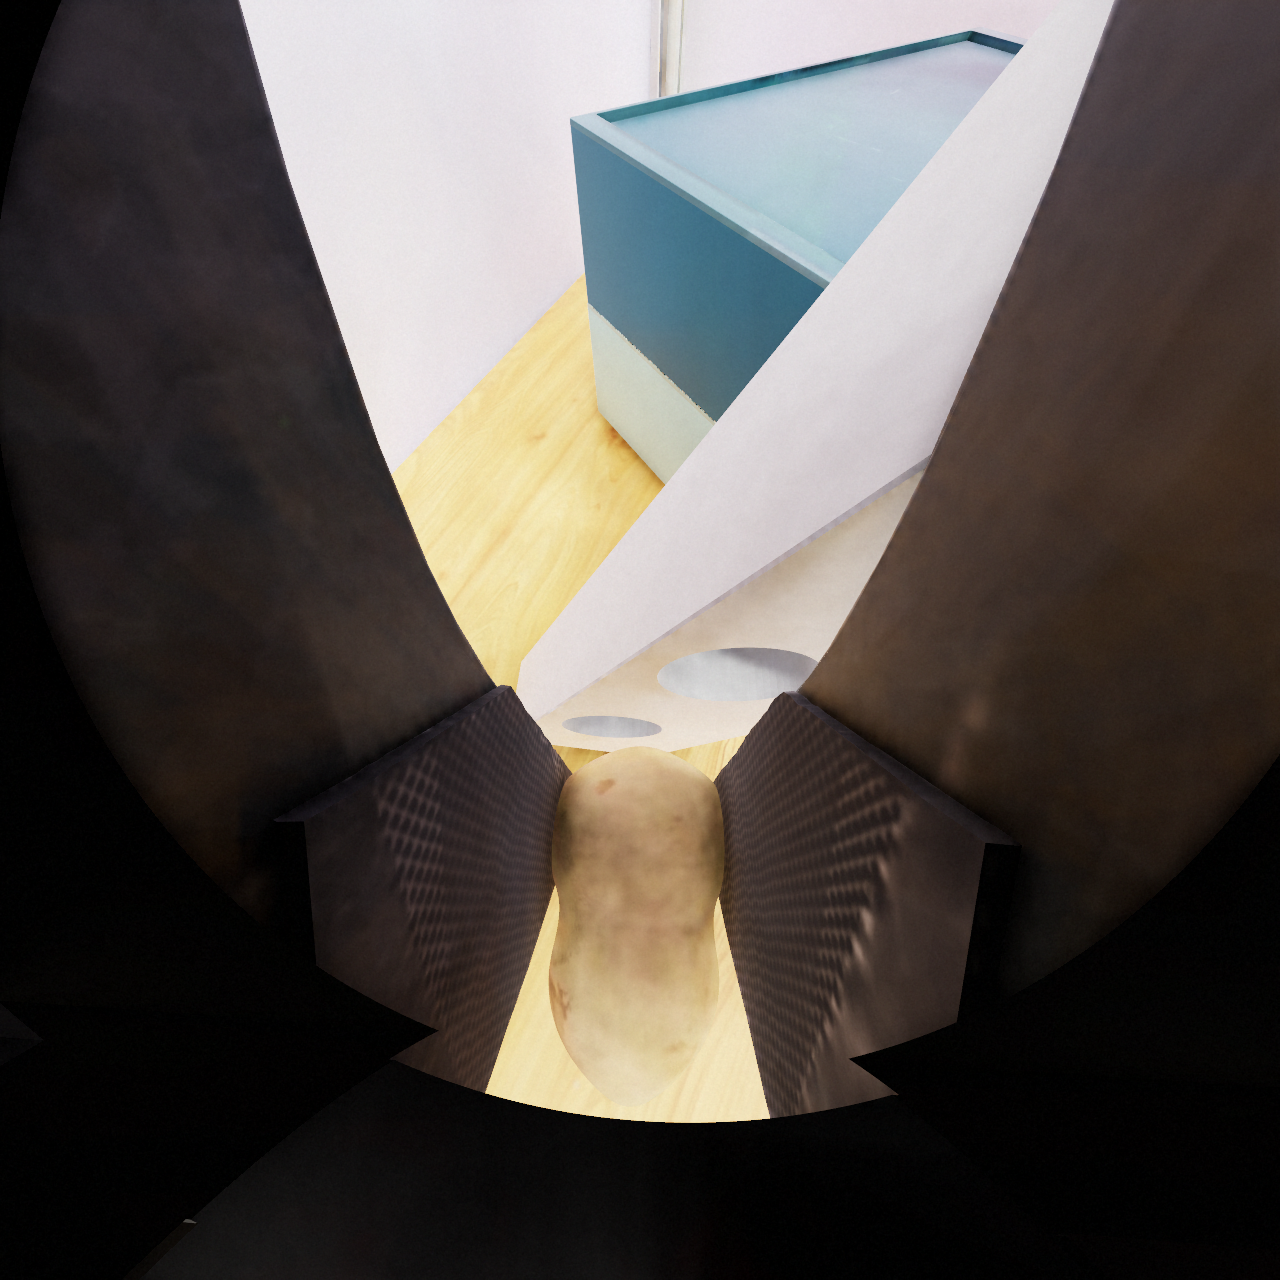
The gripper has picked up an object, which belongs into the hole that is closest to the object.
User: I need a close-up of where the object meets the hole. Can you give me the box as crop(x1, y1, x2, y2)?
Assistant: crop(230, 600, 890, 1260)
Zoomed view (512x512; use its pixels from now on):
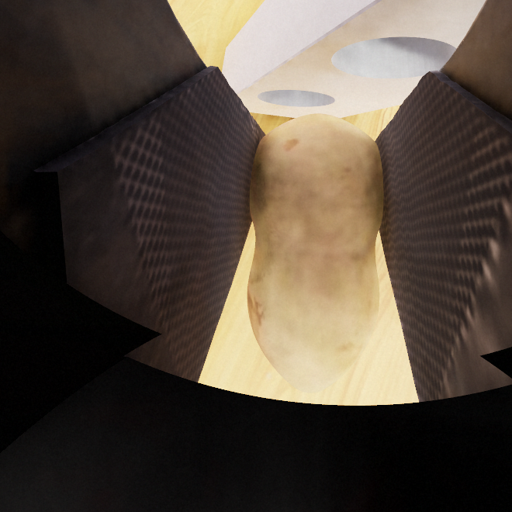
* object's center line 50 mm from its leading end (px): (311, 332)

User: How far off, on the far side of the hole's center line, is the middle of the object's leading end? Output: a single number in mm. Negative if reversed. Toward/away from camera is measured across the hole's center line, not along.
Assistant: -5.0

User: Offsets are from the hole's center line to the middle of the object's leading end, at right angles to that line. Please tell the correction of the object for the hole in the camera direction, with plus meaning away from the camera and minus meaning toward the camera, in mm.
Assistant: +5.0 mm
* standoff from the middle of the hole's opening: 18.4 mm
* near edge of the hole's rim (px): (400, 36)
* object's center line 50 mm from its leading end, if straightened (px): (312, 331)
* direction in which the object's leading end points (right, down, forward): [0.04, -0.91, 0.42]
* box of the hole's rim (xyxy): [331, 36, 459, 78]
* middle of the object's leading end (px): (320, 114)
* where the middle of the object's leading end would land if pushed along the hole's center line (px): (322, 56)
